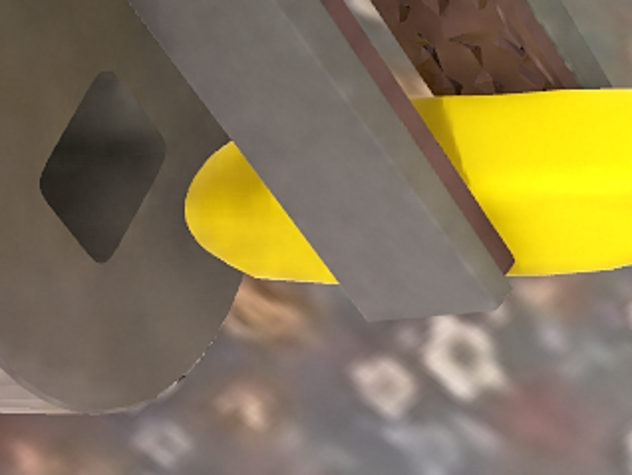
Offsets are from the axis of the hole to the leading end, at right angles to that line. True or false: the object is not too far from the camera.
False
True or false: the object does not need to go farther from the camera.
True
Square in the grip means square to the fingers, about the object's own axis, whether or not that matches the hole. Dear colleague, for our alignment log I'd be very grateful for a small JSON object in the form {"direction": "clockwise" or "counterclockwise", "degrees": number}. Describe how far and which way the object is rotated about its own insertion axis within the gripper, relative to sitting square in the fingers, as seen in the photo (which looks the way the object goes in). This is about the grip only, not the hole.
{"direction": "counterclockwise", "degrees": 3}
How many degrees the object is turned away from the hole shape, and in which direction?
6° clockwise
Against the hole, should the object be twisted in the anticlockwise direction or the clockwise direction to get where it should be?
anticlockwise
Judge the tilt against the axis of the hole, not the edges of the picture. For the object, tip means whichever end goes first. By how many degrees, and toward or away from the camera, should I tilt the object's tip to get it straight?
5 degrees, toward the camera.
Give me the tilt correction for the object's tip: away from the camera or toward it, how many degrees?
Toward the camera, 5°
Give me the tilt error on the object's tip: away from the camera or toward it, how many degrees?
Away from the camera, 5°
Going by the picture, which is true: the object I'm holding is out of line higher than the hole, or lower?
lower
